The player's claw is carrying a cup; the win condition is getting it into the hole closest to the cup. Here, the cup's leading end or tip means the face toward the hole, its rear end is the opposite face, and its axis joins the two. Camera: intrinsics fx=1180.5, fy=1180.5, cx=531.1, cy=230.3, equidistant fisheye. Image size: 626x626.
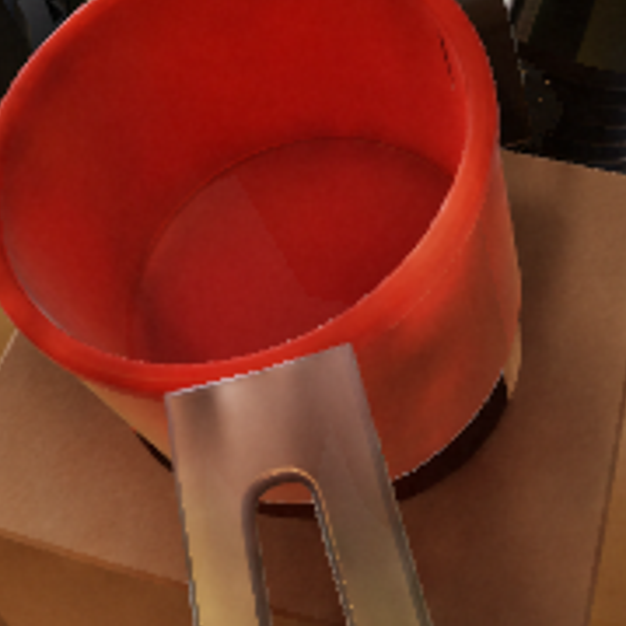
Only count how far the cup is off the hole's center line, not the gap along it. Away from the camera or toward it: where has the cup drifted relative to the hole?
Toward it
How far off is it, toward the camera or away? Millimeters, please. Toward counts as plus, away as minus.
+1.4 mm
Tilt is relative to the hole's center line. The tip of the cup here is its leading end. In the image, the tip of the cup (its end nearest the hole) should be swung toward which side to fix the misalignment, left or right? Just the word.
left
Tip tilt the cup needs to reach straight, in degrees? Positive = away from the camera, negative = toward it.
-8°
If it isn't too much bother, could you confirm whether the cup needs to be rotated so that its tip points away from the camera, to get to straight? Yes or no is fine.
No
